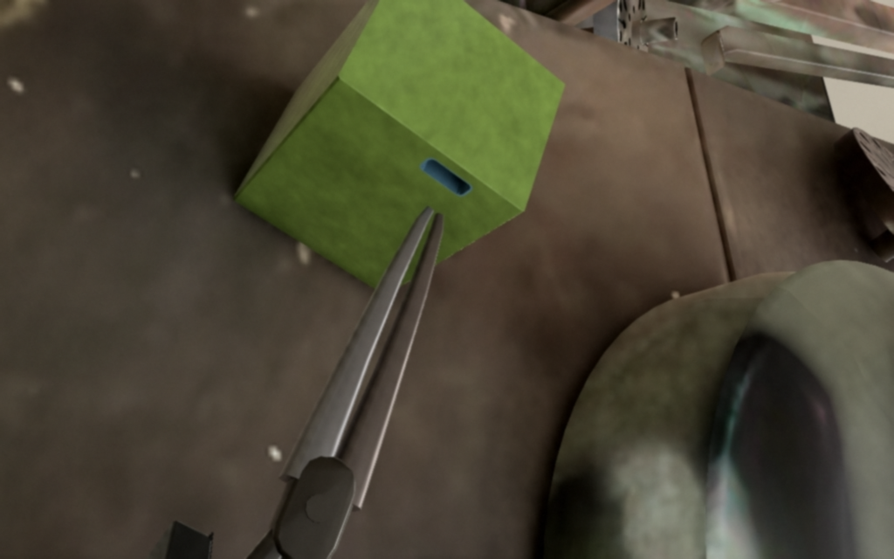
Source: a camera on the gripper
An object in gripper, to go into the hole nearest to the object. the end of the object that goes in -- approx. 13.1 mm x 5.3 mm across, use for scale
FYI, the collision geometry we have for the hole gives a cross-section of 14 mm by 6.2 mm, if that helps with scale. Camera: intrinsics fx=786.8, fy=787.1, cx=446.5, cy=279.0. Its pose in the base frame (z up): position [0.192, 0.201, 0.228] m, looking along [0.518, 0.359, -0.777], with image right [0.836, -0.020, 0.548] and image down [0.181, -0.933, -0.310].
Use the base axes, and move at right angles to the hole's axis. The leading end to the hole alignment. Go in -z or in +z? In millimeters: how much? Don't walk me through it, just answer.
+z, 7.3 mm
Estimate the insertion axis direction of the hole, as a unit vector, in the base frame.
[0.37, 0.93, 0.00]
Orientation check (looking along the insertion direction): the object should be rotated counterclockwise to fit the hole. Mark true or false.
False
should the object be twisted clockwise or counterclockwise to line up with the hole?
clockwise
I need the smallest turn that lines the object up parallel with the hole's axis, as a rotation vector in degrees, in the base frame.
[-1, 1, -1]
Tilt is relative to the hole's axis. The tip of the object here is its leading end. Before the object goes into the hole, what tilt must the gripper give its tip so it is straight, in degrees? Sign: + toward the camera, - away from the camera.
-2°
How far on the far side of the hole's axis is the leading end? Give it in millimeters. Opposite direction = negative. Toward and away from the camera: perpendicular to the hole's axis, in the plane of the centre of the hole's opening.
8.0
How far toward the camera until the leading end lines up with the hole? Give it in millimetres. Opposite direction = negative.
8.0
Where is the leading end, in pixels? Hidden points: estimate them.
[434, 212]
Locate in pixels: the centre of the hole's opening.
[446, 177]
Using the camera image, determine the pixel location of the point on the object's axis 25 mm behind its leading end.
[404, 286]
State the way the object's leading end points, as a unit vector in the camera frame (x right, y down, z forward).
[0.30, -0.81, 0.50]
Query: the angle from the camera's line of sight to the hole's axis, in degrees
51°
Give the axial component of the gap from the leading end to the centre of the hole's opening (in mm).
6.3 mm
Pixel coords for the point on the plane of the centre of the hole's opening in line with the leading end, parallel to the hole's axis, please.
[441, 194]
